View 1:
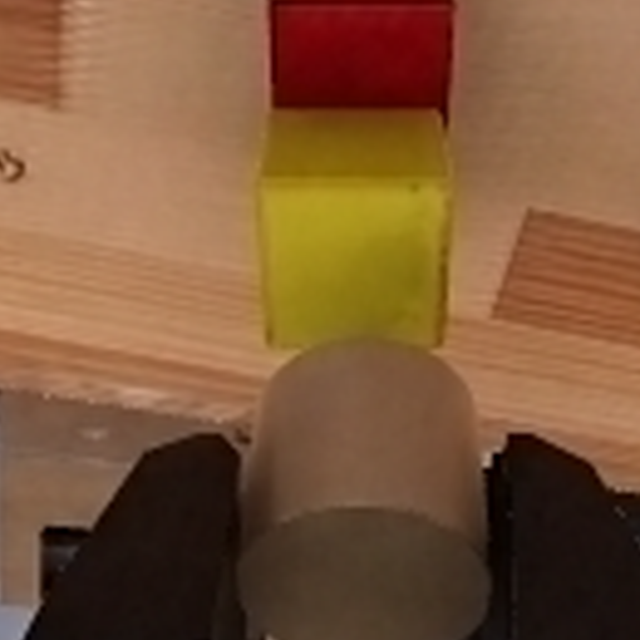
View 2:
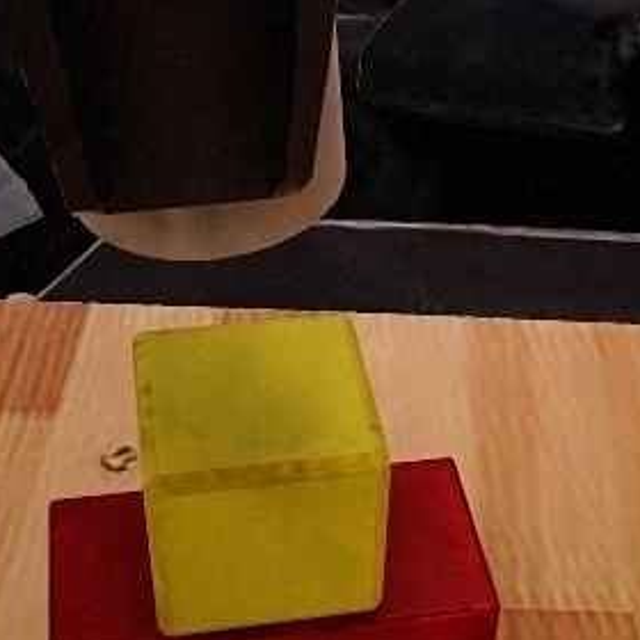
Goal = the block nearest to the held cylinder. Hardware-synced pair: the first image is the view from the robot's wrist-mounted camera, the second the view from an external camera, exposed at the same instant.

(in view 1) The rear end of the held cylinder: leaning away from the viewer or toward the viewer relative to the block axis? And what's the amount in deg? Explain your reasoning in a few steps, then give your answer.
If it were straight, the held cylinder would be seen about 37° from end-on
It's seen about 41° from end-on
Its rear end leans 41 - 37 = 4° away from the viewer, so its leading end points toward the viewer
Answer: Away, 4°
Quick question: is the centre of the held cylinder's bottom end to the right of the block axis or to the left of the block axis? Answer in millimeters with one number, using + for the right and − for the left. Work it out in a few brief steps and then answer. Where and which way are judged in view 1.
Leading end at (366, 423), block at (353, 274)
Gap along the axis ≈ 32.2 mm
Pushed straight on, it lands at (366, 297)
Its miss has a component of 14.2 px to the right
Scale that way ≈ 6.54 px/mm
Offset = 14.2 / 6.54 = 2.2 mm
Answer: +2.2
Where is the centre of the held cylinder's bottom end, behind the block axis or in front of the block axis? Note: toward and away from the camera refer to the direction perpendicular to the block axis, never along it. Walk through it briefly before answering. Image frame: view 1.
View 1: leading end at (366, 423), block at (353, 274)
View 2: leading end at (210, 182), block at (255, 388)
Let g be the gap along the axis, d the offset away from view 1's camera, and s the offset to the right in view 1
s ≈ 2.2 mm
In view 1 it looks 19.2 mm out along the axis: 0.49 g + 0.87 d - 0.01 s = 19.2
In view 2 it looks 22.3 mm out along the axis: 0.74 g - 0.05 d - 0.67 s = 22.3
Solving: g = 32.4 mm, d = 3.9 mm
Answer: Behind
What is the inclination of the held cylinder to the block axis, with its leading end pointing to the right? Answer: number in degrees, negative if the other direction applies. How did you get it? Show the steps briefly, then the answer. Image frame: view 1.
Leading end at (366, 423)
20 mm back along its center line: (364, 535)
If it were straight, that would be at (366, 526)
The difference has a component of 1.4 px to the left
At about 8.5 px/mm, that's 1.4 / 8.5 = 0.2 mm
Its rear end leans asin(0.2 / 20) = 1° that way, so its leading end points to the right
Answer: +1
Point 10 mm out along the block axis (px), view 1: (352, 308)
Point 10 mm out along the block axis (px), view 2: (252, 326)
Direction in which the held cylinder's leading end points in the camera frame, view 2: [0.03, 0.76, 0.65]
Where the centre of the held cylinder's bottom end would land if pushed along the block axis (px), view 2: (225, 403)
